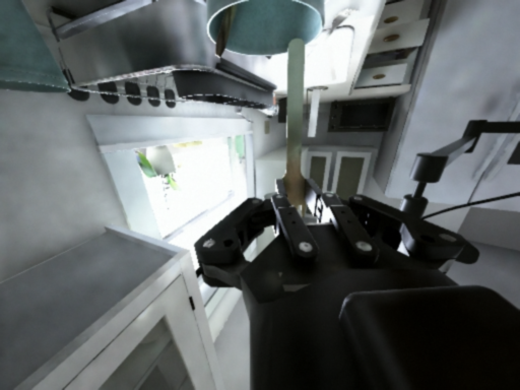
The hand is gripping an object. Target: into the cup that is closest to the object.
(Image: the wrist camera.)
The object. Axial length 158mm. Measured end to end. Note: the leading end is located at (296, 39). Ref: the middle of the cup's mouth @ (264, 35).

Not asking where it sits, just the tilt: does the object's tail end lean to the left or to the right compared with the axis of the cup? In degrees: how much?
right, 1°

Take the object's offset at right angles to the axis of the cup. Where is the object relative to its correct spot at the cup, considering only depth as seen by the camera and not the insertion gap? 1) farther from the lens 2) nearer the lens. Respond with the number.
1

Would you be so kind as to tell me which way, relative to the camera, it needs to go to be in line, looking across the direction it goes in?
Toward the camera

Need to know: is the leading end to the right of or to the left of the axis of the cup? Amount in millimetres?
right, 25 mm

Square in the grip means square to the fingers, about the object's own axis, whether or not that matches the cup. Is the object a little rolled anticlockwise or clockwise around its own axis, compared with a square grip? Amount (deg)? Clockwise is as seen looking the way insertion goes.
Unclear from this view: probably between 23° clockwise and 5° anticlockwise. I'd look again from closer, or from another side.

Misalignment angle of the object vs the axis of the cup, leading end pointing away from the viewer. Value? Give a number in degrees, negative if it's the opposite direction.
7

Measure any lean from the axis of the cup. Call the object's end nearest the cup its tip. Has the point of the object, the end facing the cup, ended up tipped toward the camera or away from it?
Away from it
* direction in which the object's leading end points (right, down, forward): [-0.03, -0.96, -0.28]
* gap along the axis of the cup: 2 mm
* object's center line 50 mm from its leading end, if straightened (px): (293, 107)
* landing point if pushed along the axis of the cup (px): (296, 36)
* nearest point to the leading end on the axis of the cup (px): (265, 38)
